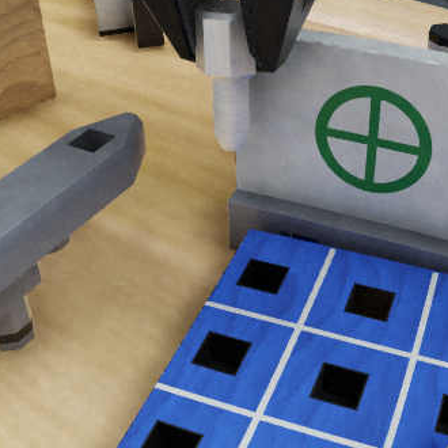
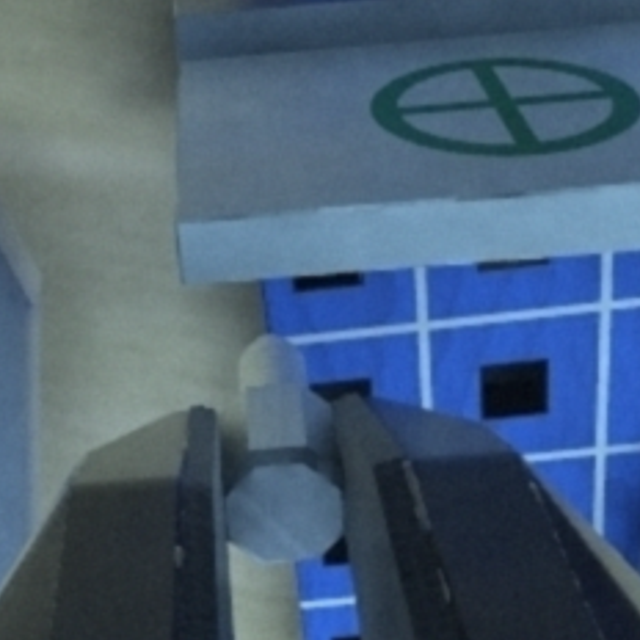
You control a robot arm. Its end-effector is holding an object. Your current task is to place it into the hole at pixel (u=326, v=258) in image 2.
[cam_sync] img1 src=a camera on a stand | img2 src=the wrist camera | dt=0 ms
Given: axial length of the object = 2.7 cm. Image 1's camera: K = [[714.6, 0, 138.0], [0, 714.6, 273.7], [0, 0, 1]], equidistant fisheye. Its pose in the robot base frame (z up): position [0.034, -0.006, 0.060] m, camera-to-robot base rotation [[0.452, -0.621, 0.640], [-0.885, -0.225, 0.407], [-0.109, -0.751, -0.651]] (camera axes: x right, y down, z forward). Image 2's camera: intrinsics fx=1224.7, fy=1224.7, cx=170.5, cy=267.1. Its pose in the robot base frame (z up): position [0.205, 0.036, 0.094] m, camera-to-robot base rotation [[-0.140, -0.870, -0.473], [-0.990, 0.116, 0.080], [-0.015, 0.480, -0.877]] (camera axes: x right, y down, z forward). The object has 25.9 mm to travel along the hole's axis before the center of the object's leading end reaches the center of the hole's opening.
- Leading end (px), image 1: (231, 146)
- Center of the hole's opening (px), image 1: (263, 276)
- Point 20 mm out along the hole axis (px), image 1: (263, 193)
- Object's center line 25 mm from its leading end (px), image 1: (228, 16)
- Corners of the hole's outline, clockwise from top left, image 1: (251, 259), (288, 268), (275, 293), (237, 284)
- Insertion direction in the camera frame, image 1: [0.11, 0.75, 0.65]
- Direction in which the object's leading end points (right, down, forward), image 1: [0.08, 0.80, 0.59]
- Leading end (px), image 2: (270, 352)
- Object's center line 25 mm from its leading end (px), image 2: (282, 498)
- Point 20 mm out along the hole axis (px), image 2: (344, 348)
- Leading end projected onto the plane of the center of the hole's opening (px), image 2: (258, 233)
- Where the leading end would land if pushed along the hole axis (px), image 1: (235, 254)
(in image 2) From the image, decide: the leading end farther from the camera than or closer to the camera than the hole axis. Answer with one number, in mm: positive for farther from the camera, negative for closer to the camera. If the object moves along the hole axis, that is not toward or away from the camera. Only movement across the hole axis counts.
-4.7
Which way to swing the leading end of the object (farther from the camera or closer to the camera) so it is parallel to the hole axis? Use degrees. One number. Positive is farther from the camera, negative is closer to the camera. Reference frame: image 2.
-4.5
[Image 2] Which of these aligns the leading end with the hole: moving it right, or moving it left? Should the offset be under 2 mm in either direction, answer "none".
Right
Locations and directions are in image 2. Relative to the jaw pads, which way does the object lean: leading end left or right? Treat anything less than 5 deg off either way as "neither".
neither
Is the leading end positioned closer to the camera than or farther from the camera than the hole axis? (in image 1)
Farther
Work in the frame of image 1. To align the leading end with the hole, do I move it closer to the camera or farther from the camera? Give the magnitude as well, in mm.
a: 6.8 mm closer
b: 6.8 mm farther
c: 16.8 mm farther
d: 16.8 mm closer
a
